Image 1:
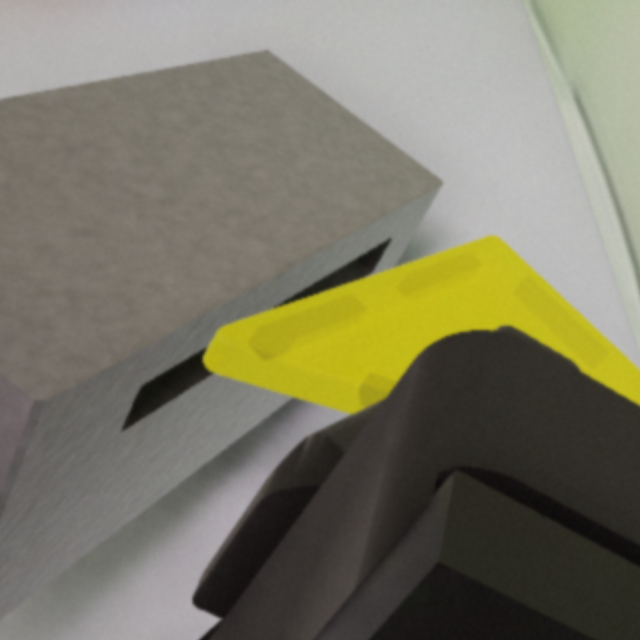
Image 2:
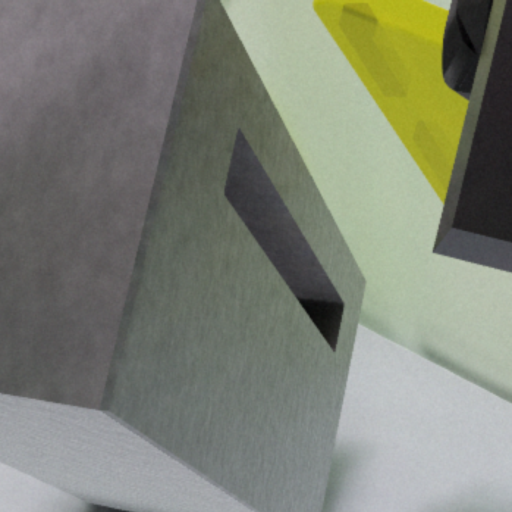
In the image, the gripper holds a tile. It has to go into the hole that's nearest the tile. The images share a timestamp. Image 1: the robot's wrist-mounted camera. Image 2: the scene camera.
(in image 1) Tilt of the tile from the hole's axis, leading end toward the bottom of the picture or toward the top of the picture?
up
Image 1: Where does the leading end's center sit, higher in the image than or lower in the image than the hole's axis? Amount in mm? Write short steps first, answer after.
Leading end at (374, 283), hole at (281, 317)
Gap along the axis ≈ 13.1 mm
Pushed straight in, it lands at (306, 231)
Its miss has a component of 83.3 px toward the top of the picture
Scale that way ≈ 6.25 px/mm
Offset = 83.3 / 6.25 = 13.3 mm
Answer: higher, 13.3 mm
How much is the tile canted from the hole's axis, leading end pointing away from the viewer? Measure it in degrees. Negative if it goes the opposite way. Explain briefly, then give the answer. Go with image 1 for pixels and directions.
If it were straight, the tile would be seen about 78° from end-on
It's seen about 72° from end-on
Its rear end leans 78 - 72 = 6° toward the viewer, so its leading end points away from the viewer
Answer: 6
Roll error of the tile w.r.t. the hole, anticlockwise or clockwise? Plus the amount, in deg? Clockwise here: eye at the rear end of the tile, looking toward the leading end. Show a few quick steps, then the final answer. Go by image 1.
Across its leading end, its midline runs from (365, 295) to (383, 269)
Matched to the hole, that would run from (366, 295) to (383, 269)
So it's rolled about 1° clockwise
Answer: clockwise, 1°
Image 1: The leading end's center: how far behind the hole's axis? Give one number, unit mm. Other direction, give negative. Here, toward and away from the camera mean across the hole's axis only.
-19.0
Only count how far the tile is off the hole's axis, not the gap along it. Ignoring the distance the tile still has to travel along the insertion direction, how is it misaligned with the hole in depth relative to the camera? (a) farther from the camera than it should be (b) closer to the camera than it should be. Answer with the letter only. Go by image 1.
b
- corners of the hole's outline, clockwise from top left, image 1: (140, 386), (393, 236), (372, 272), (119, 433)
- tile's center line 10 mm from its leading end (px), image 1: (420, 328)
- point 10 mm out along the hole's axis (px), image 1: (327, 352)
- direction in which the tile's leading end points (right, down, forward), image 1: [-0.71, -0.69, 0.16]
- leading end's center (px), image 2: (395, 113)
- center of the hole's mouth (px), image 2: (294, 258)
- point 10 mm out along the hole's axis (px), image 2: (358, 265)
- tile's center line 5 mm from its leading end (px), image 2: (428, 113)
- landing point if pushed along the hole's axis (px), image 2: (310, 109)
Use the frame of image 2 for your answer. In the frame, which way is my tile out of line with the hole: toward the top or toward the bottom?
top
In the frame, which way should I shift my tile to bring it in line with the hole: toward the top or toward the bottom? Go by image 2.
bottom
